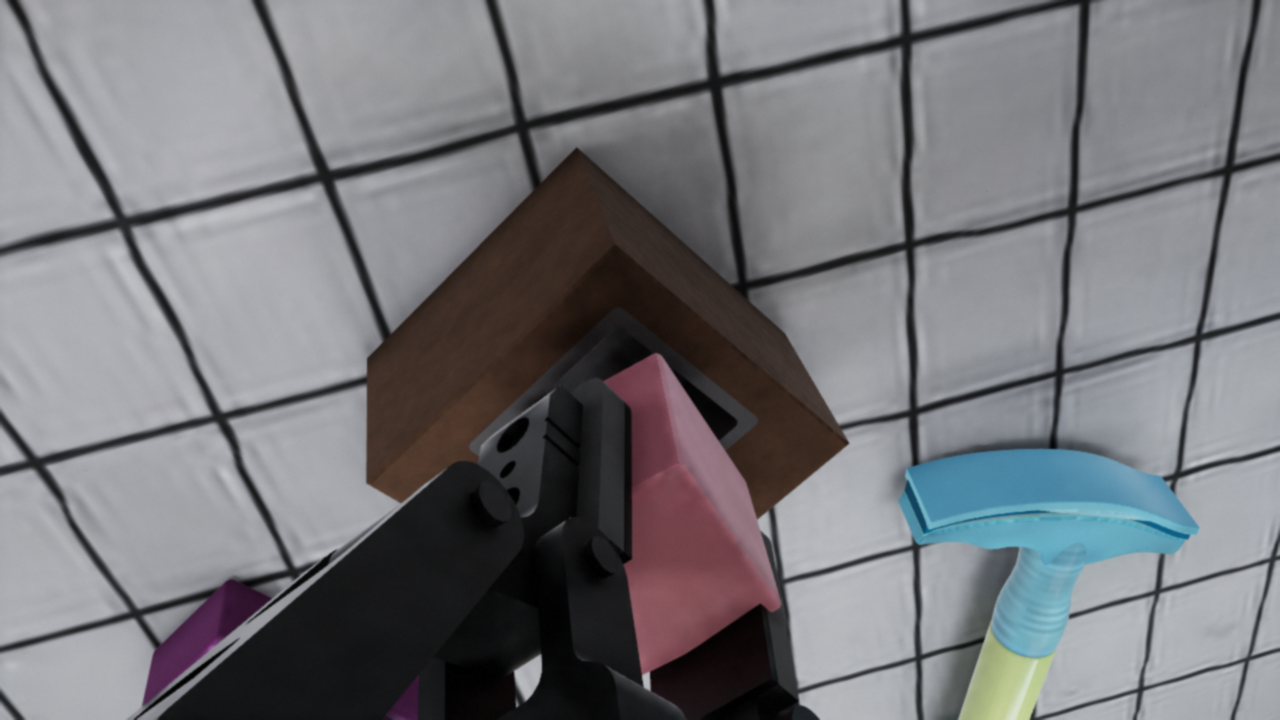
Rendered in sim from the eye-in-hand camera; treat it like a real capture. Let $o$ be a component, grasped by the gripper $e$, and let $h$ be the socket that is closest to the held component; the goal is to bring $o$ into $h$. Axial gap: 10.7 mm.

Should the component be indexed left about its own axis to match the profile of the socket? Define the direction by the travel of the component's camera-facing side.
yes

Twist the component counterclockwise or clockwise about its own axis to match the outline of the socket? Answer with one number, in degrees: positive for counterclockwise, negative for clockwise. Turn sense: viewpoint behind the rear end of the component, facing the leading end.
14

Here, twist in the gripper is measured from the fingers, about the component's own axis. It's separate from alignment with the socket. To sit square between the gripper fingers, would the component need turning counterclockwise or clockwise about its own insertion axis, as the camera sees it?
Counterclockwise

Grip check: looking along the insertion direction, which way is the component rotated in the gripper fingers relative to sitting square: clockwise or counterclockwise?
Clockwise

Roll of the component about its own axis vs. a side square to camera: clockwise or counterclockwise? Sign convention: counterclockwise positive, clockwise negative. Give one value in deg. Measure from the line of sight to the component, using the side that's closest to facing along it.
24

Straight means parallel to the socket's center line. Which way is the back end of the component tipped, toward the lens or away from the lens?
Toward the lens

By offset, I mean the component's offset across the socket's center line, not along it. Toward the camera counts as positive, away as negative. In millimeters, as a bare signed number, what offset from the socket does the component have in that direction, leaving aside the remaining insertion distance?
2.3
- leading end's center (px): [625, 460]
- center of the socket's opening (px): [617, 433]
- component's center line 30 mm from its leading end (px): [640, 574]
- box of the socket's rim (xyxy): [488, 324, 740, 528]
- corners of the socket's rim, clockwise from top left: [488, 445], [617, 324], [740, 422], [616, 528]
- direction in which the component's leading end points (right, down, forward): [-0.09, -0.49, 0.87]
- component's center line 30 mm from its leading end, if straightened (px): [662, 583]
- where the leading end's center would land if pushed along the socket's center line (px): [614, 424]
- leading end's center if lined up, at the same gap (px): [628, 470]
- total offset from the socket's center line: 2.3 mm
